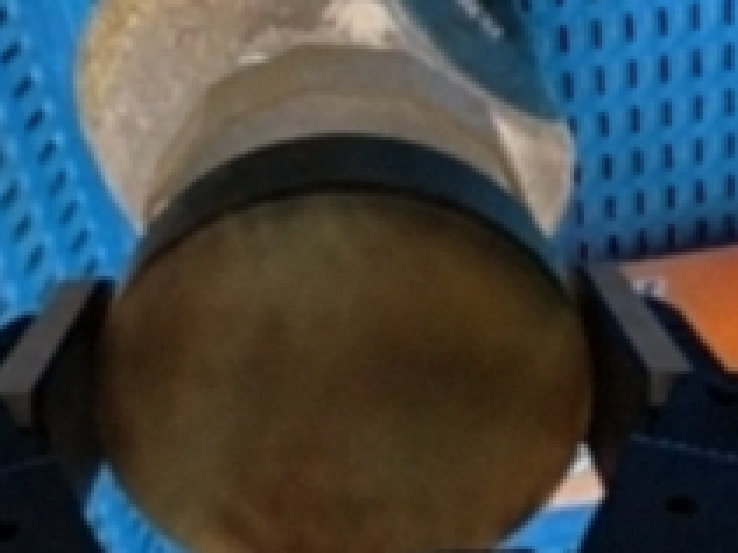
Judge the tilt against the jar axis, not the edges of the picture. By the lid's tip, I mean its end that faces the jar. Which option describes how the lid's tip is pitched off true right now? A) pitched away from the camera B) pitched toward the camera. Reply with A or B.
A
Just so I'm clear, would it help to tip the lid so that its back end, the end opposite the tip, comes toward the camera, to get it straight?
No
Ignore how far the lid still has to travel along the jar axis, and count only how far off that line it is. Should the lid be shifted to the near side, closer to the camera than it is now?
Yes
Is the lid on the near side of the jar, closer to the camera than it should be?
No
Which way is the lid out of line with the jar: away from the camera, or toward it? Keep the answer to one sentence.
It is out of line away from the camera.
